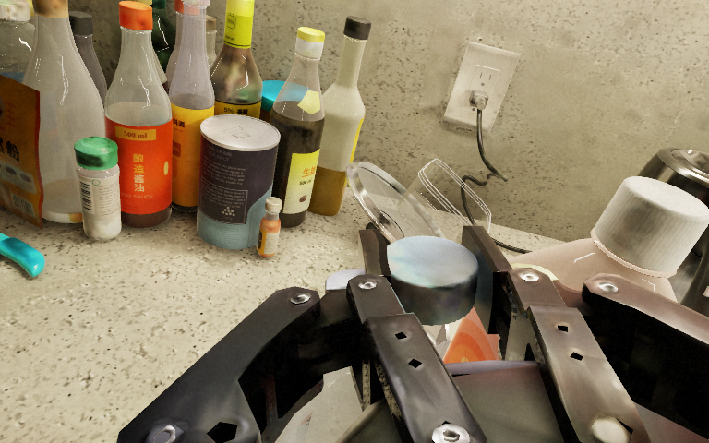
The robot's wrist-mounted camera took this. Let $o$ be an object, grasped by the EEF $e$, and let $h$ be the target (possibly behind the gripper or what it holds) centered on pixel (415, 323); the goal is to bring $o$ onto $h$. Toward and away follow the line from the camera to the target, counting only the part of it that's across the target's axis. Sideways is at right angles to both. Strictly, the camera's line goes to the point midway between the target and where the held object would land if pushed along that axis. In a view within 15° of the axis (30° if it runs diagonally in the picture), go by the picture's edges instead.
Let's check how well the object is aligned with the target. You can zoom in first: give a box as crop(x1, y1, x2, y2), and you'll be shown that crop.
crop(380, 230, 520, 370)
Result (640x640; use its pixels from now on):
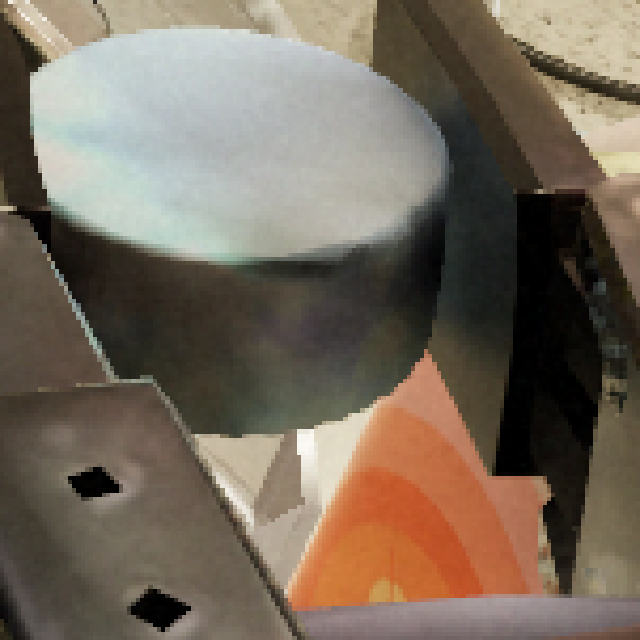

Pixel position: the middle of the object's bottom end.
[207, 295]

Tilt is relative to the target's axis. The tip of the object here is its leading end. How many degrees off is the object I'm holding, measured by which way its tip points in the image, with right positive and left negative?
13°

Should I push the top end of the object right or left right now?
Right

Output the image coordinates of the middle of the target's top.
[159, 427]

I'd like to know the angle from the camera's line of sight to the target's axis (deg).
49

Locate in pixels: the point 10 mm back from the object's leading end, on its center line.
[217, 183]

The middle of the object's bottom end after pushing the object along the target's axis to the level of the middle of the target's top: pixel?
[156, 423]

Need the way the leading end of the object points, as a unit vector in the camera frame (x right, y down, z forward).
[0.00, 0.88, 0.47]

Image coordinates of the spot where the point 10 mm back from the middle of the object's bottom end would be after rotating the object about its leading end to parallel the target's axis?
[248, 193]

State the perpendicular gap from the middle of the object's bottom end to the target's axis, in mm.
0
